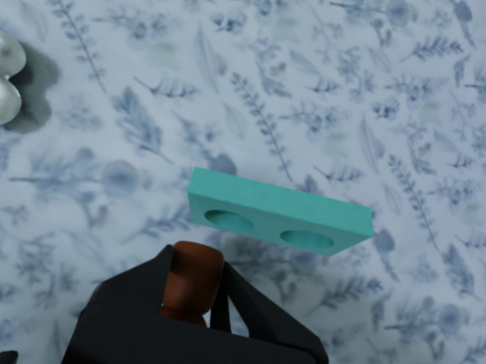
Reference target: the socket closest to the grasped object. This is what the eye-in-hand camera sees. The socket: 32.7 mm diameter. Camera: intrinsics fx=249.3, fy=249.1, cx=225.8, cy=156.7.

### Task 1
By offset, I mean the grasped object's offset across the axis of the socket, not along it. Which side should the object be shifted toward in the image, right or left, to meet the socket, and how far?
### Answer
Right, 13.0 mm
